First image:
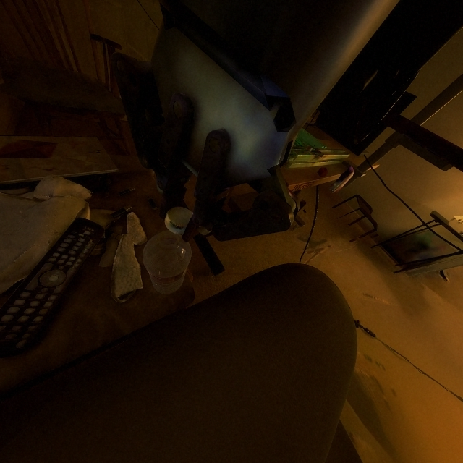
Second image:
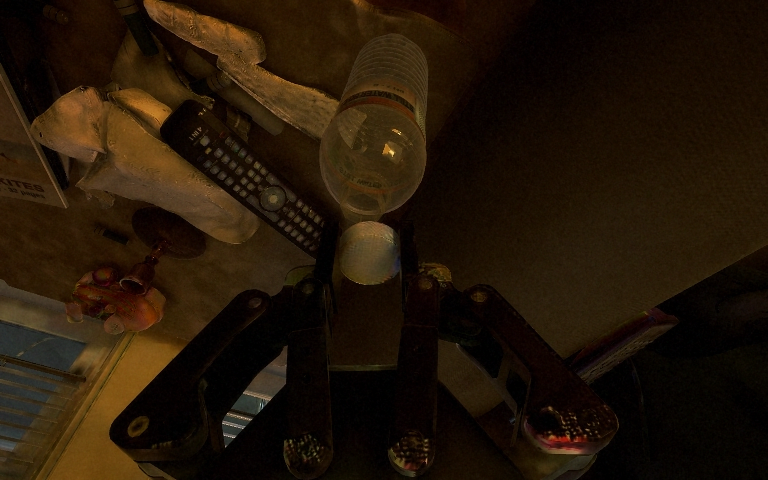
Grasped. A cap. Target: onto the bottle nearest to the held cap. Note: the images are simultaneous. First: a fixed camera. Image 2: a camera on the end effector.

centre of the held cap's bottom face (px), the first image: [179, 223]
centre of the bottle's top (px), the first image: [168, 237]
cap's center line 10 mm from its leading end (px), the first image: [182, 217]
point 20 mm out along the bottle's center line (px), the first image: [168, 228]
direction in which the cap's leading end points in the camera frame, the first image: [-0.51, 0.54, 0.67]
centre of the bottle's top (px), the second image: [361, 209]
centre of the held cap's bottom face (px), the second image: [370, 247]
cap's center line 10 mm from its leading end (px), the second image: [369, 261]
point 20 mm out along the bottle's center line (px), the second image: [356, 235]
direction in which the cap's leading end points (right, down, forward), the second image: [-0.01, -0.59, 0.81]
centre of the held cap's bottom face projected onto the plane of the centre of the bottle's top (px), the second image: [378, 200]
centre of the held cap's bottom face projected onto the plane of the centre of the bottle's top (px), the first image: [178, 239]
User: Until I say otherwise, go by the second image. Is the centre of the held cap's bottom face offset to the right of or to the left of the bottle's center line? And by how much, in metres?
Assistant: 0.008 m right
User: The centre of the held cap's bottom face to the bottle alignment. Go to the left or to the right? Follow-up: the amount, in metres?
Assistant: 0.008 m left
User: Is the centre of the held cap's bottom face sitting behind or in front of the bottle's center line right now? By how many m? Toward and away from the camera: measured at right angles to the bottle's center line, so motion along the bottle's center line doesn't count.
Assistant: 0.008 m in front
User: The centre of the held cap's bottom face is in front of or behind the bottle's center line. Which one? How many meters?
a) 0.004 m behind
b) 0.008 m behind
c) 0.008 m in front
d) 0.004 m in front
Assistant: c
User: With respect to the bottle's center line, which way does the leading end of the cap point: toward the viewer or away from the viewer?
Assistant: away
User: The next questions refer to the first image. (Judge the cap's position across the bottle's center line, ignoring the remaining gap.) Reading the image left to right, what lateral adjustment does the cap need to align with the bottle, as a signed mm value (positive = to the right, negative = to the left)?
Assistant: -11 mm
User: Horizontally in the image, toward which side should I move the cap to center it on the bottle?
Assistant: The left.
